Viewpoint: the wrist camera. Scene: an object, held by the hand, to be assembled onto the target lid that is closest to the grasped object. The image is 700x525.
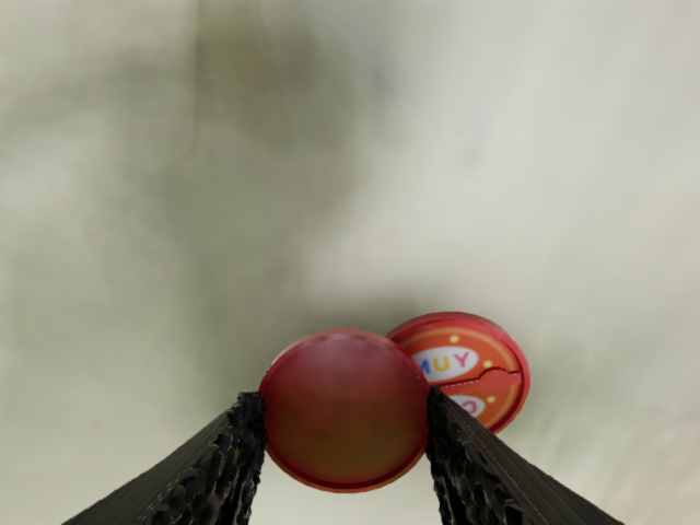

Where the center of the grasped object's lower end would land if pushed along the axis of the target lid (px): (345, 392)
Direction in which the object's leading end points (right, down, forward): [0.02, -0.20, 0.98]
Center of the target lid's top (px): (446, 391)

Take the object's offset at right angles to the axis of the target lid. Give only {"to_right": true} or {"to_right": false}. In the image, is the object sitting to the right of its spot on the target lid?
{"to_right": false}

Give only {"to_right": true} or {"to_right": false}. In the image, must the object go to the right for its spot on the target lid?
{"to_right": true}
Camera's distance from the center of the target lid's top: 11.1 cm

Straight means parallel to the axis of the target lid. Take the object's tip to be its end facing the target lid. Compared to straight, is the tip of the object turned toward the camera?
No
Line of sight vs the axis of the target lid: 44 deg

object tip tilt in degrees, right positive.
-2

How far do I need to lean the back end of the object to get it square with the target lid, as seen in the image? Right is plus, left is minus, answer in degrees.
-2°
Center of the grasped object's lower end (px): (345, 408)
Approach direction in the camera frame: [0.03, -0.35, 0.93]
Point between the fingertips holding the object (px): (344, 408)
